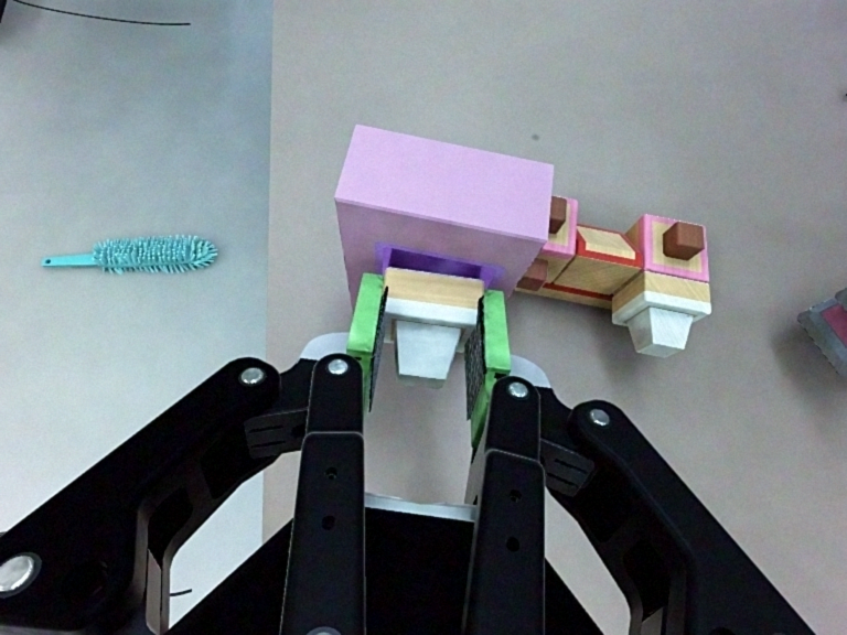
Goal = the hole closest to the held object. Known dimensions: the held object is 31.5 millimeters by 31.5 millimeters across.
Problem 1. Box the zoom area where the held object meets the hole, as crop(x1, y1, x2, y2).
crop(310, 200, 560, 450)
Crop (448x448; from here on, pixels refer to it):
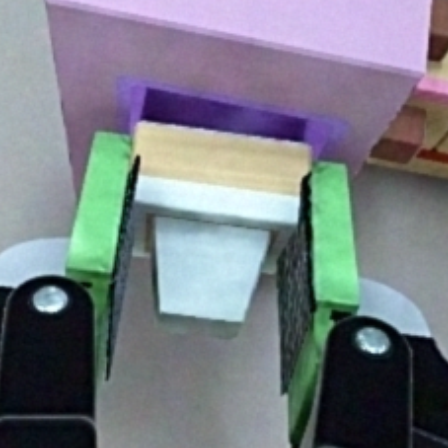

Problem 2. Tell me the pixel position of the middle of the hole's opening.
x=221, y=148

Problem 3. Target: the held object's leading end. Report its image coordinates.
x=216, y=165

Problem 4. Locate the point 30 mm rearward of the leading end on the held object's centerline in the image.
x=199, y=317

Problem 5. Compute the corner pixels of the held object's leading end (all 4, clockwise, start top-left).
x=135, y=117, x=314, y=141, x=282, y=204, x=135, y=184

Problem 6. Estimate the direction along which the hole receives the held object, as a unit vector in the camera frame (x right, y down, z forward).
[0.17, -0.92, 0.36]

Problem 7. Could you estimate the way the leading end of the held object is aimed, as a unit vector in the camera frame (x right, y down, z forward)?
[0.11, -0.93, 0.35]

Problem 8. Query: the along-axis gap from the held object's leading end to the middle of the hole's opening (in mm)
5 mm

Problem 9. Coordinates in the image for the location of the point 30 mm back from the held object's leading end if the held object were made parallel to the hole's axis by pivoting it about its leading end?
x=189, y=315

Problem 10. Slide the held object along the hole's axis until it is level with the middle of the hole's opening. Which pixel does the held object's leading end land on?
x=221, y=141

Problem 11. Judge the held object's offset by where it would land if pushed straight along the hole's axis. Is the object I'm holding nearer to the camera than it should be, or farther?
It's nearer than it should be.

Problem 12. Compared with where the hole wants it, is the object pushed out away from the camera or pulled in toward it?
Pulled in

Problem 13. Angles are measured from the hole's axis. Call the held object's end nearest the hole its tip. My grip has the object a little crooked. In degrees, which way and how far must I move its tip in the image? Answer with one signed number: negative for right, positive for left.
-4°

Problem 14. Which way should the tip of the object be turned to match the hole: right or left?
Right

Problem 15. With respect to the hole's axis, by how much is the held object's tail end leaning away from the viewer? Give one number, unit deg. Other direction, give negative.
1

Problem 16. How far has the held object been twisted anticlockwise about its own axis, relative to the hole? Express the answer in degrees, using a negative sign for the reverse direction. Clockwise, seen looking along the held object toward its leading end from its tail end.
0

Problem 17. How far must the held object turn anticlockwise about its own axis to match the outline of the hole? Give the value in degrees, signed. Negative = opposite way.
0

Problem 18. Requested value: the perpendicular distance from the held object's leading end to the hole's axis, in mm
3 mm
